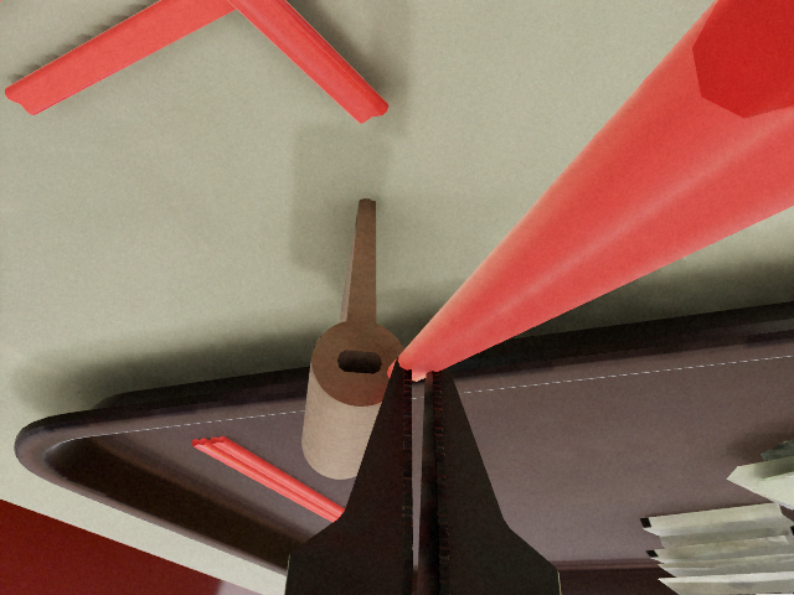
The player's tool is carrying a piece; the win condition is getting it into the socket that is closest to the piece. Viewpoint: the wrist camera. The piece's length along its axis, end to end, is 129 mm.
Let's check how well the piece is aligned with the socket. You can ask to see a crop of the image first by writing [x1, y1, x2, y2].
[280, 250, 500, 470]
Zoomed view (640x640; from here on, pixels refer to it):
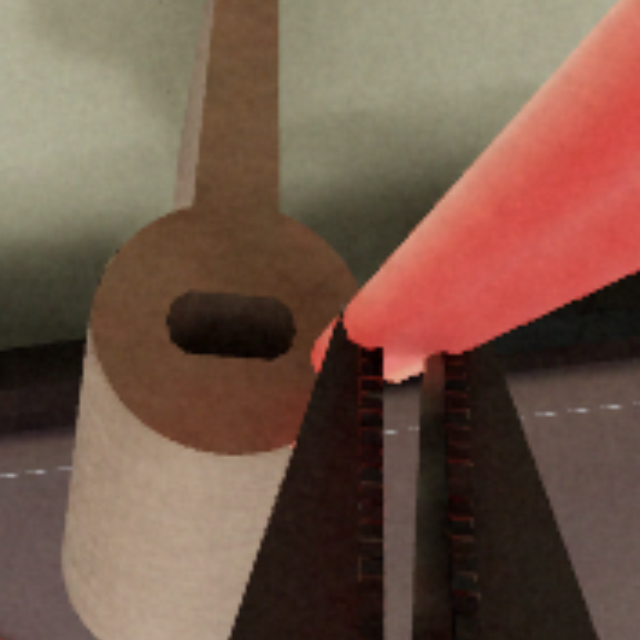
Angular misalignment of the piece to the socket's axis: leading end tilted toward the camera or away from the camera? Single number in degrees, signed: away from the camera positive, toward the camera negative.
21
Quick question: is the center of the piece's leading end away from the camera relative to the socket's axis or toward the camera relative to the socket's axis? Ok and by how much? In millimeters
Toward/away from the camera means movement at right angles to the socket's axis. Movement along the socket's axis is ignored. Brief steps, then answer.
Leading end at [363, 357], socket at [231, 325]
Gap along the axis ≈ 1.5 mm
Pushed straight in, it lands at [360, 367]
Its miss has a component of 2.4 px toward the camera
Scale that way ≈ 14.67 px/mm
Offset = 2.4 / 14.67 = 0.2 mm
=> toward, 0.2 mm
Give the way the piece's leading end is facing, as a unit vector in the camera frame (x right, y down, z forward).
[-0.06, 0.15, 0.99]
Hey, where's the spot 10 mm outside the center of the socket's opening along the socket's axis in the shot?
[248, 254]
